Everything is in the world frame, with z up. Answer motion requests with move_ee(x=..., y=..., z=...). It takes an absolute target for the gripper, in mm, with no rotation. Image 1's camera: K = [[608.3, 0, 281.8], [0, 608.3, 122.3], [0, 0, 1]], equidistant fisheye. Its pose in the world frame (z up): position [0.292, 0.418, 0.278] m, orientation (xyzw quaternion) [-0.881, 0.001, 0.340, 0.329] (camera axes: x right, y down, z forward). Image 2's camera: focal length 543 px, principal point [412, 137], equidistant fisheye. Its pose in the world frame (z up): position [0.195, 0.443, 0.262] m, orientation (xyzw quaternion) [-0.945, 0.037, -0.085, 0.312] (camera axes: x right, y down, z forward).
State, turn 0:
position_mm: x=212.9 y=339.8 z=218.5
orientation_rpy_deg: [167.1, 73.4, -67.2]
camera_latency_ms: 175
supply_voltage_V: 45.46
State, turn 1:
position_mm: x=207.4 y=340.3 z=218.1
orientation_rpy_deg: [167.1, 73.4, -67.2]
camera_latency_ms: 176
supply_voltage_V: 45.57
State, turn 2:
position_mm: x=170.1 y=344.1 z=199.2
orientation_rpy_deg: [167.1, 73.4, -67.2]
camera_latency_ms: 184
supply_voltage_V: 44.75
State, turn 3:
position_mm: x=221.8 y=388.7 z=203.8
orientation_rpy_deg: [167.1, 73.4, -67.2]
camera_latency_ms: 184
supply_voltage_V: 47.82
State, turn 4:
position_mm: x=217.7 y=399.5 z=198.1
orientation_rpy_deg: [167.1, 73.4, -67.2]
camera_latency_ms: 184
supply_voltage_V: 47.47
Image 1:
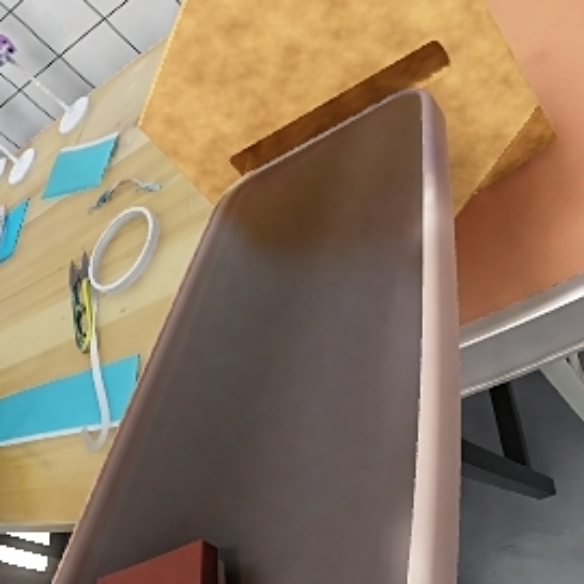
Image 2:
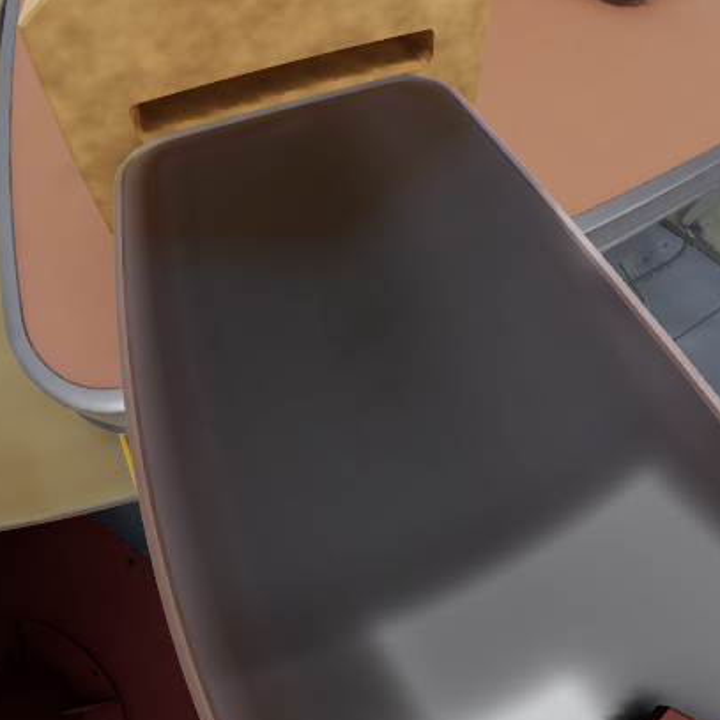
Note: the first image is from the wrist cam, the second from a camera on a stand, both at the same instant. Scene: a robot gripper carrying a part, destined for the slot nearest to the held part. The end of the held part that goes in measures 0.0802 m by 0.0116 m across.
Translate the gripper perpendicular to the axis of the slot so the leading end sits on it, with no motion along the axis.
move_ee(x=222.8, y=401.9, z=200.8)
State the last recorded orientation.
[167.1, 73.4, -67.2]
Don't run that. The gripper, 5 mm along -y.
move_ee(x=217.7, y=394.5, z=198.1)
